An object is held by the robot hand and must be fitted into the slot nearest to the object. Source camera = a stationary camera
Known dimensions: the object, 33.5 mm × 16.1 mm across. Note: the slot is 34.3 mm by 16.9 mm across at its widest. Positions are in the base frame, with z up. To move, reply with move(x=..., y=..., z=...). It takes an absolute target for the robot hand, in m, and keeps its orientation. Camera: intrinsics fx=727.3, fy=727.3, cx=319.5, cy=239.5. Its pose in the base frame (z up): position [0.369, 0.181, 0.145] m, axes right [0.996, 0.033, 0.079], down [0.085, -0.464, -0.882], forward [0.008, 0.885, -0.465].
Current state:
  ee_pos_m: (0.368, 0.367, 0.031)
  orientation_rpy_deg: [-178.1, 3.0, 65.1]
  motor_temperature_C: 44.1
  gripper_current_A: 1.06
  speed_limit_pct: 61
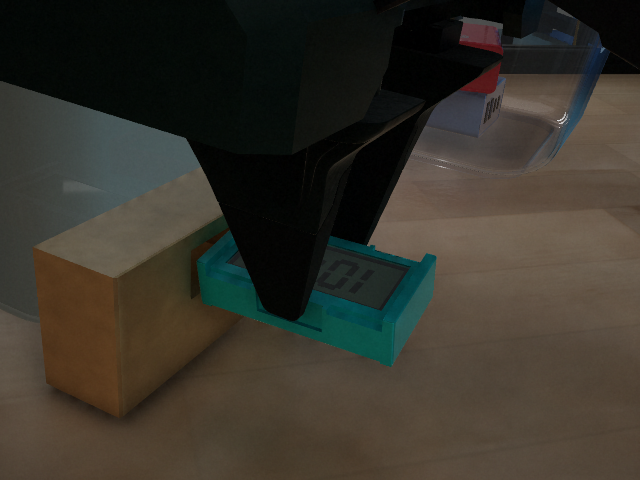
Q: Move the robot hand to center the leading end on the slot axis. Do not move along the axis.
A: move(x=0.368, y=0.367, z=0.030)
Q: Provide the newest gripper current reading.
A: 1.06 A
